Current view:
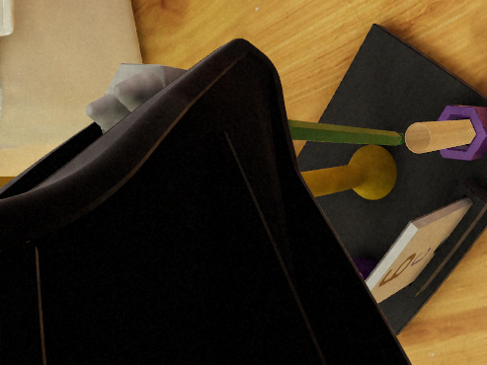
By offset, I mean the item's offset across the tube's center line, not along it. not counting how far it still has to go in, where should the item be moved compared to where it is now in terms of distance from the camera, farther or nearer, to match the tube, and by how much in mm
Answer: nearer, 2 mm
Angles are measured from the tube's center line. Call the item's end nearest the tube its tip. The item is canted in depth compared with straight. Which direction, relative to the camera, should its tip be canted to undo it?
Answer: Toward the camera
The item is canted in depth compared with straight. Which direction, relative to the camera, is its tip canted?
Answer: Away from the camera
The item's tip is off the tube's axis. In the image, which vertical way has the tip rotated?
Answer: Down
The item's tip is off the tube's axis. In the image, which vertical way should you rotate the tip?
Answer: Up
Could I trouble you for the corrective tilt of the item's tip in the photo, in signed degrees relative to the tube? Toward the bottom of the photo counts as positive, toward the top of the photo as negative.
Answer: -4°
